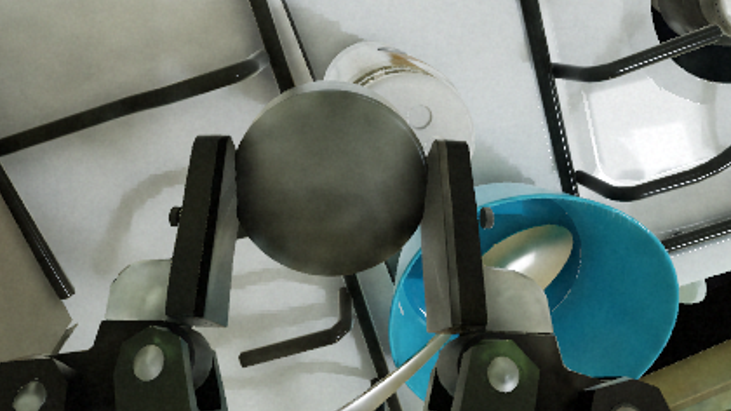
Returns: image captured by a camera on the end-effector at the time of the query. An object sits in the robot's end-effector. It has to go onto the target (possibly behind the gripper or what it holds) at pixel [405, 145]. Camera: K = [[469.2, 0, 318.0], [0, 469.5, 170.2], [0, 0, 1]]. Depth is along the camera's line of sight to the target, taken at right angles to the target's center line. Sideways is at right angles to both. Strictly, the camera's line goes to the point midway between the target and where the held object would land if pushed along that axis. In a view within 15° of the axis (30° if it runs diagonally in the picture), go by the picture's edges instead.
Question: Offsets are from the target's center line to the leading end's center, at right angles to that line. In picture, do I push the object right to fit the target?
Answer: Yes
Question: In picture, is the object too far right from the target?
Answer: No
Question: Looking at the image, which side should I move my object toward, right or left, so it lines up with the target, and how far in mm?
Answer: Right, 20.8 mm
